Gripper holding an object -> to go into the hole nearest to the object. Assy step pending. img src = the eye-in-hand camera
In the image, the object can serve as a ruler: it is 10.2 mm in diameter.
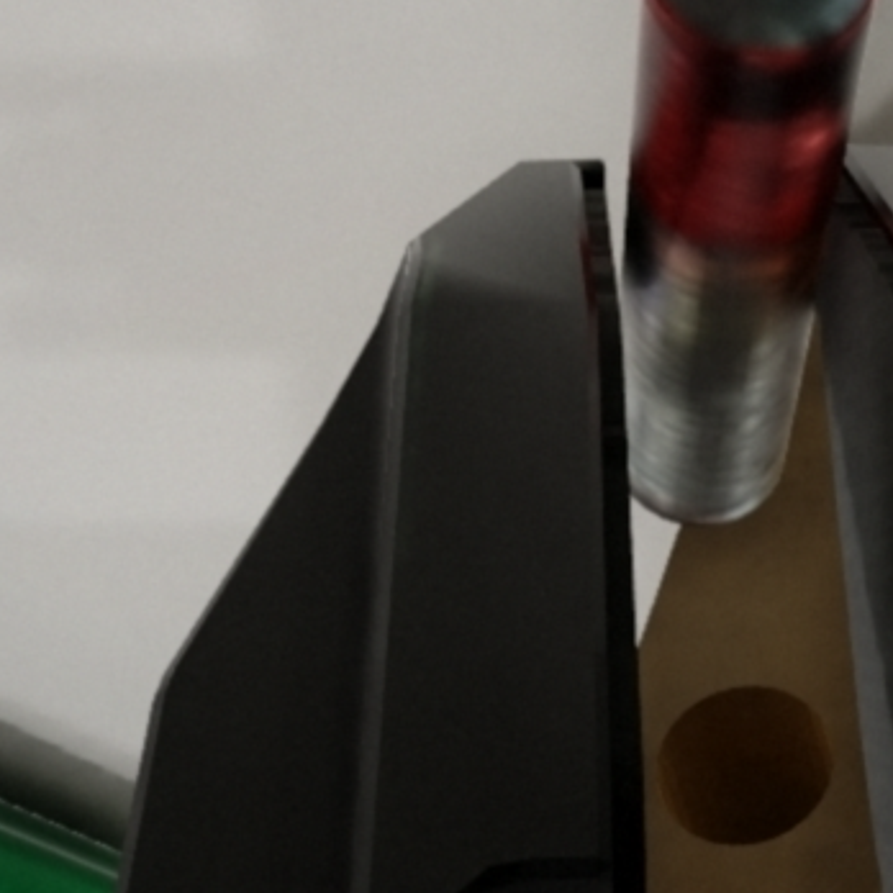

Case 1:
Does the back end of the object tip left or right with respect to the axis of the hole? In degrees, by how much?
12° right

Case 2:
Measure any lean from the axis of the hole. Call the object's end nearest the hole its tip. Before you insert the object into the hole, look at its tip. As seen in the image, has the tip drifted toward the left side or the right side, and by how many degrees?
The left side, 12 degrees

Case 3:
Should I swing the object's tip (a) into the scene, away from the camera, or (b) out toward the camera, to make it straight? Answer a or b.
b

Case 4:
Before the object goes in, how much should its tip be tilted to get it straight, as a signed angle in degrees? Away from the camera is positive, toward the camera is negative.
-17°

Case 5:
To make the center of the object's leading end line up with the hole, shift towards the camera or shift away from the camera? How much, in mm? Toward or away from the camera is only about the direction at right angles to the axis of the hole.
8.2 mm towards

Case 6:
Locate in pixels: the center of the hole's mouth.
(743, 763)

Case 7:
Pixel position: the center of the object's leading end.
(695, 453)

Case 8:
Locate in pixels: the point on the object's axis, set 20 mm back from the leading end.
(720, 264)

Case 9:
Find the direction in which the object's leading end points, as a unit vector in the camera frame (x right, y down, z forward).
[-0.01, 0.66, 0.75]

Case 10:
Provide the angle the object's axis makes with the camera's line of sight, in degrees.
29

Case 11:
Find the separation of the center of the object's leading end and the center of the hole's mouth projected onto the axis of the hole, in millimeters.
17.7

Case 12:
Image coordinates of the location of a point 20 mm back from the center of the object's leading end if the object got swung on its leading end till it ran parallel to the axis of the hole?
(618, 200)

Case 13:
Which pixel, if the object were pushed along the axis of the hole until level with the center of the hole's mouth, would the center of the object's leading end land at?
(753, 642)
